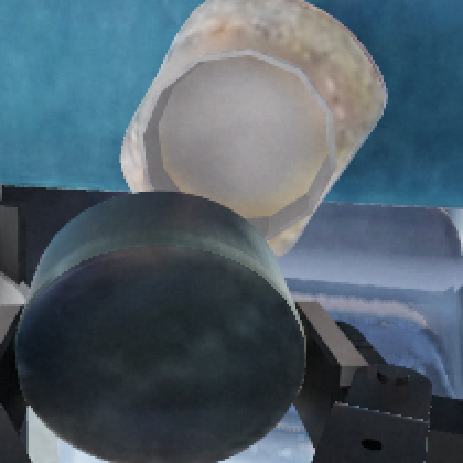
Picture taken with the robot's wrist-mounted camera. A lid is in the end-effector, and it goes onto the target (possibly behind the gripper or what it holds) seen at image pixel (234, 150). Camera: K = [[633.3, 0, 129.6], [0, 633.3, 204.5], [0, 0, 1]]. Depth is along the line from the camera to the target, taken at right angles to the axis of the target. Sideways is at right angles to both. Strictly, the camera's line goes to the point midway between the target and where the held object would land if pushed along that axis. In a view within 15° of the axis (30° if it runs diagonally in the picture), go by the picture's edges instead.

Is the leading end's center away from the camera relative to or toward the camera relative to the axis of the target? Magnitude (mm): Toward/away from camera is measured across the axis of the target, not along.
Away, 34.5 mm
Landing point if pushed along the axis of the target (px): (183, 254)
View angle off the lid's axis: 35.3 degrees
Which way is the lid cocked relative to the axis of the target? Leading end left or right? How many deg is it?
Left, 16.8 degrees
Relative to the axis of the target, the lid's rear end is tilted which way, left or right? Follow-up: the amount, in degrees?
Right, 16.8 degrees
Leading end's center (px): (158, 303)
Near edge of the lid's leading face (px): (216, 200)
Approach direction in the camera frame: [0.25, -0.26, 0.93]
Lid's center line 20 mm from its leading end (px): (159, 357)
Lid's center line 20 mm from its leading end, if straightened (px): (138, 340)
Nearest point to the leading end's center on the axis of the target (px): (218, 179)
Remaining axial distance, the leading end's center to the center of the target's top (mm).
Can't tell exactly when looking along the axis: about 22 to 41 mm. A look from the side would settle it.
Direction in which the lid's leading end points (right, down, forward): [0.02, -0.45, 0.89]
